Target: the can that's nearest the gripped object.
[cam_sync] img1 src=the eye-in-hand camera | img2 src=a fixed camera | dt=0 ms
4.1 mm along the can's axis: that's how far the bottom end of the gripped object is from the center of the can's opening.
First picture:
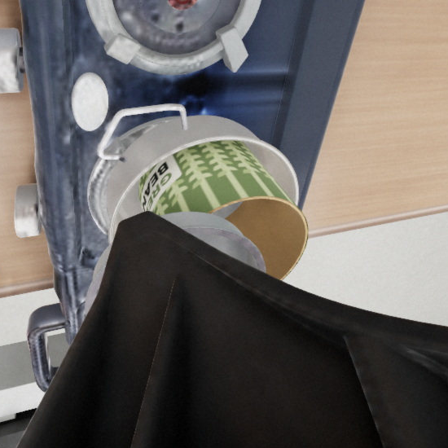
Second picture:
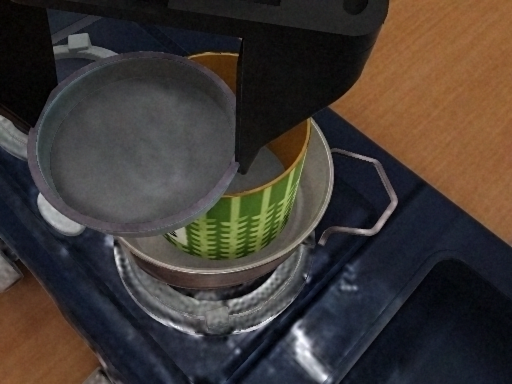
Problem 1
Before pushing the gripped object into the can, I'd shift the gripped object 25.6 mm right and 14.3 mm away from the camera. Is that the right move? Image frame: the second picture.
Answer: No. Tilt the gripped object's tail end 3° right and 2° away from the camera, pivoting on its leading end. Then make that move, and guide it straight in.
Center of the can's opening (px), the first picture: (238, 258)
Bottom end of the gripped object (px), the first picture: (173, 272)
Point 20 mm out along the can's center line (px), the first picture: (261, 300)
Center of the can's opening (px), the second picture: (220, 118)
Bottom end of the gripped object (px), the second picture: (144, 151)
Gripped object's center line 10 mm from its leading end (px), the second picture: (138, 133)
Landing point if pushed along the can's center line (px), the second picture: (146, 159)
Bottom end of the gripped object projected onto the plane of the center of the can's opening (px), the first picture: (170, 263)

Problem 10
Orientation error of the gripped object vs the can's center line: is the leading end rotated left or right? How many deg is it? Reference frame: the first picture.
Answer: Right, 3°

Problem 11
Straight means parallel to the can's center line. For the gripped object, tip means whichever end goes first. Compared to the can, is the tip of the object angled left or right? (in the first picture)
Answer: Right.

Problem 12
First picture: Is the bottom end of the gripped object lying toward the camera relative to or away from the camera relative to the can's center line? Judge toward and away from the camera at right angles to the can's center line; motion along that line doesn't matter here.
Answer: Toward

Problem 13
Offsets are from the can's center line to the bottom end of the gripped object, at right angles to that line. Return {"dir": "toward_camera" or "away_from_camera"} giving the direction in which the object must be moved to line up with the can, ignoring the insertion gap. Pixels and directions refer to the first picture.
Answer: {"dir": "away_from_camera"}
